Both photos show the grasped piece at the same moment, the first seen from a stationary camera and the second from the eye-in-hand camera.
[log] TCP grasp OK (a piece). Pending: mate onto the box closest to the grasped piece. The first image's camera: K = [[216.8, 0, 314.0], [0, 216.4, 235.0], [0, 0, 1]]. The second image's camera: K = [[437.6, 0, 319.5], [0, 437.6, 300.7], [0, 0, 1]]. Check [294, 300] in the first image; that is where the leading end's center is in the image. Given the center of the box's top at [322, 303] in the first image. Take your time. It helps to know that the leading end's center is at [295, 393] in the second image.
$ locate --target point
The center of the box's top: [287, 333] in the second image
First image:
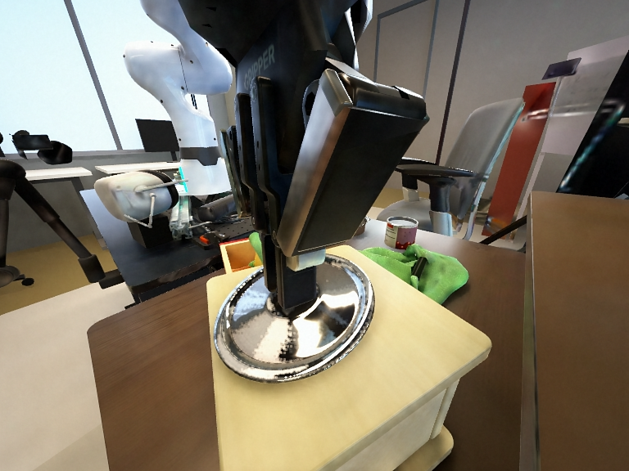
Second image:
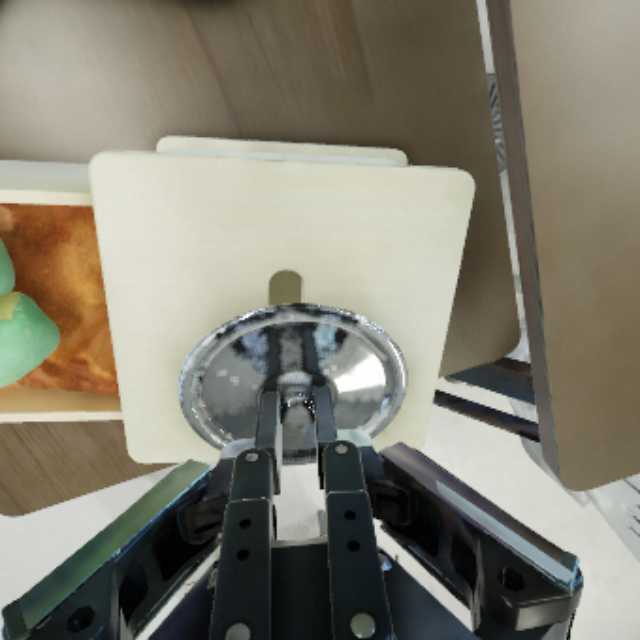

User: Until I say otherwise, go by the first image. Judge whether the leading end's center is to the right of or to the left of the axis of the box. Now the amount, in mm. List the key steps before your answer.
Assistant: Leading end at [294, 300], box at [322, 303]
Gap along the axis ≈ 14.5 mm
Pushed straight on, it lands at [295, 317]
Its miss has a component of 26.9 px to the left
Scale that way ≈ 1.45 px/mm
Offset = 26.9 / 1.45 = 18.6 mm
So: 18.6 mm left
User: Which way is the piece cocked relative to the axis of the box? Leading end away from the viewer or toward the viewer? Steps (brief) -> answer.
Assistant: If it were straight, the piece would be seen about 51° from end-on
It's seen about 47° from end-on
Its tail end leans 51 - 47 = 4° toward the viewer, so its leading end points away from the viewer
So: Away
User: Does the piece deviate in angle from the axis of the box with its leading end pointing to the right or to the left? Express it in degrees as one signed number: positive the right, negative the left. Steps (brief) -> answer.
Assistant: Leading end at [294, 300]
10 mm back along its center line: [290, 288]
If it were straight, that would be at [293, 287]
The difference has a component of 3.0 px to the left
At about 1.63 px/mm, that's 3.0 / 1.63 = 1.8 mm
Its tail end leans asin(1.8 / 10) = 10° that way, so its leading end points to the right
So: 10
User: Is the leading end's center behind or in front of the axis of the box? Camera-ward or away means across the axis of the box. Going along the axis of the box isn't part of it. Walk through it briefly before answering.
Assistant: The first image: leading end at [294, 300], box at [322, 303]
The second image: leading end at [295, 393], box at [287, 333]
Let g be the gap along the axis, d the offset away from the first image's camera, and s the offset to the right in the first image
s ≈ -18.6 mm
In the first image it looks 1.9 mm out along the axis: 0.76 g + 0.65 d + 0.05 s = 1.9
In the second image it looks 1.4 mm across the axis (right is positive): -0.86 d + 0.51 s = 1.4
Solving: g = 14.5 mm, d = -12.7 mm
So: In front
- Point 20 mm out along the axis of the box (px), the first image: [322, 280]
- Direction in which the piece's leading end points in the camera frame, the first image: [0.20, 0.86, 0.47]
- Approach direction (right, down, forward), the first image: [0.02, 0.92, 0.39]
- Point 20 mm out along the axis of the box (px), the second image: [289, 356]
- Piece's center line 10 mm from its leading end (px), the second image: [297, 411]
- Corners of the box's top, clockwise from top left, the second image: [82, 149], [480, 170], [423, 455], [128, 466]
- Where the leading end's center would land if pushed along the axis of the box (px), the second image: [293, 374]
